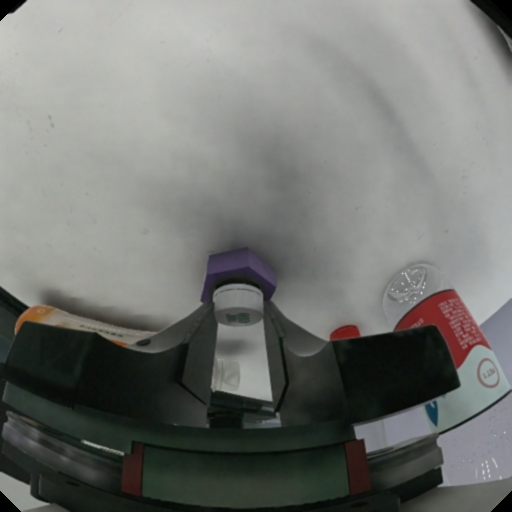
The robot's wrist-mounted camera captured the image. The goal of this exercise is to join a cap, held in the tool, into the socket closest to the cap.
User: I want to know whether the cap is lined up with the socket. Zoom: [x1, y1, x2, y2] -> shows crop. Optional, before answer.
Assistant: [180, 220, 290, 330]
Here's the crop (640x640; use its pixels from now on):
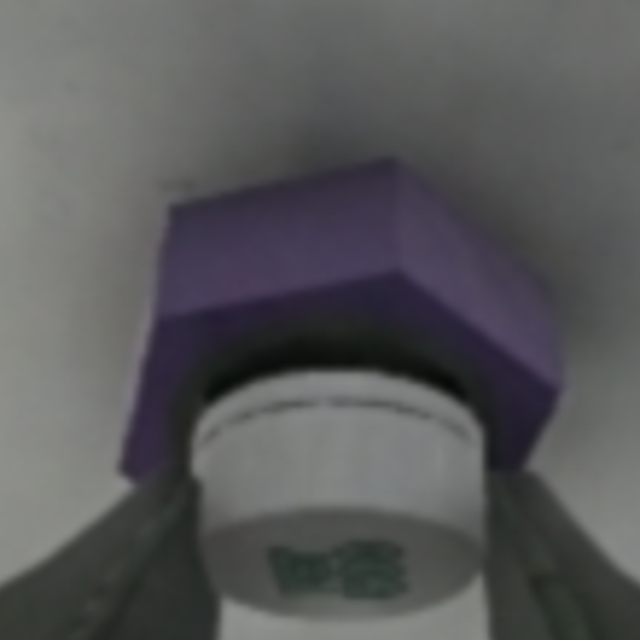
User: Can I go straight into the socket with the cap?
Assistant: Not yet. Swing the cap's tail end 13 degrees towards the camera, pivoting on its leading end. Shift the cap 3 mm away from the camera. Then slide it straight in.
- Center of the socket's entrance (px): [335, 437]
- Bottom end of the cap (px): [338, 445]
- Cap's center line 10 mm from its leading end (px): [338, 531]
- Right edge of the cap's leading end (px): [481, 446]
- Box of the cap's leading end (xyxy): [195, 371, 481, 508]
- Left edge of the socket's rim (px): [192, 436]
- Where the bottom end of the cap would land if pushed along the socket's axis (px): [338, 417]
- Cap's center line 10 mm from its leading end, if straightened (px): [338, 519]
